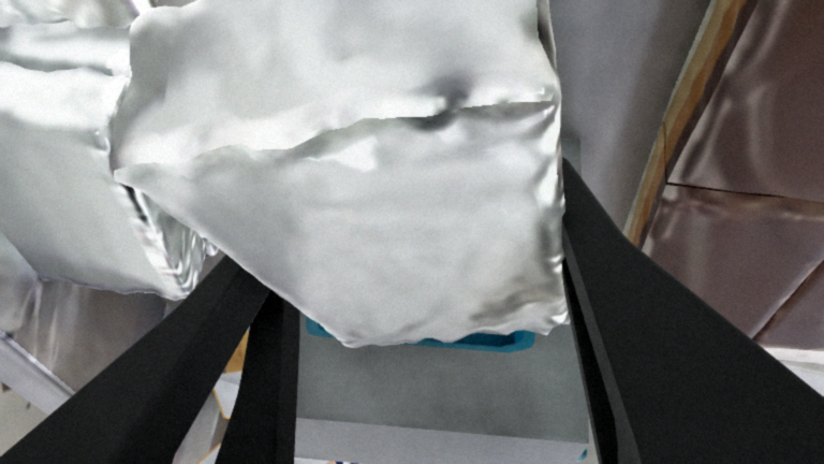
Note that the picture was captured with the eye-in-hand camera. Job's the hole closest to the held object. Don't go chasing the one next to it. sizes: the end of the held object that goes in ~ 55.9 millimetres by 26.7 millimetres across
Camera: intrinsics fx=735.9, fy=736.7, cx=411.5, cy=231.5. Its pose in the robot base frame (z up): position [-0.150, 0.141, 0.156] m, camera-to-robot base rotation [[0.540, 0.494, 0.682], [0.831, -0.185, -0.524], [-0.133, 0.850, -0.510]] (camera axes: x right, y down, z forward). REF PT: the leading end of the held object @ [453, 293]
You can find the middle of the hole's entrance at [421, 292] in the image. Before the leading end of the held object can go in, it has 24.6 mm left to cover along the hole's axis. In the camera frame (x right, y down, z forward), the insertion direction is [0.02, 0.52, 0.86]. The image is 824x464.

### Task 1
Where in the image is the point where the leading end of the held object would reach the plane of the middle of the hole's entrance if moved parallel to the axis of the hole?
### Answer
[450, 333]

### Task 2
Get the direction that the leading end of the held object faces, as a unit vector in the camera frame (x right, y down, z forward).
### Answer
[0.20, 0.36, 0.91]

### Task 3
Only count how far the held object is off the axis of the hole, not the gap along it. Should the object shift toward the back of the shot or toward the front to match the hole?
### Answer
Toward the back

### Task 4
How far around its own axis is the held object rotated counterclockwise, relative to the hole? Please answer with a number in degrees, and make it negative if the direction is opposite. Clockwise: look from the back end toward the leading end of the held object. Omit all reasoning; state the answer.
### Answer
+7

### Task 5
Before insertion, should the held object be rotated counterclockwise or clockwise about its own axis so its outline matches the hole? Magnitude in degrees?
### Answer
7° clockwise

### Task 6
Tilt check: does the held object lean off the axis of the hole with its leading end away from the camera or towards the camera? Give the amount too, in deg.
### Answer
10° away

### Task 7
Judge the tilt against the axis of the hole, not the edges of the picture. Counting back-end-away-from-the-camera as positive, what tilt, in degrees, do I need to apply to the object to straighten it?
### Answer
10 degrees

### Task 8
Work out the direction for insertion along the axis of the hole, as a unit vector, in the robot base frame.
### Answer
[0.85, -0.53, 0.00]

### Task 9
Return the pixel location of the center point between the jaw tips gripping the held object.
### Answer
[414, 208]

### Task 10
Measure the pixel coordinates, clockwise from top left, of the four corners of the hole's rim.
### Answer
[329, 241], [524, 255], [523, 348], [313, 331]

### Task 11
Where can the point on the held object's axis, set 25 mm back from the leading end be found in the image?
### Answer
[436, 261]

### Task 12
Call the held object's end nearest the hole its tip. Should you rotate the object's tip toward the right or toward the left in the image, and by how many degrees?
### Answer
Toward the left, 10°

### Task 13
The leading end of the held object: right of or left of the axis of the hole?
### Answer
Right

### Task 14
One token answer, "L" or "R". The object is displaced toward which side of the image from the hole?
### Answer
R
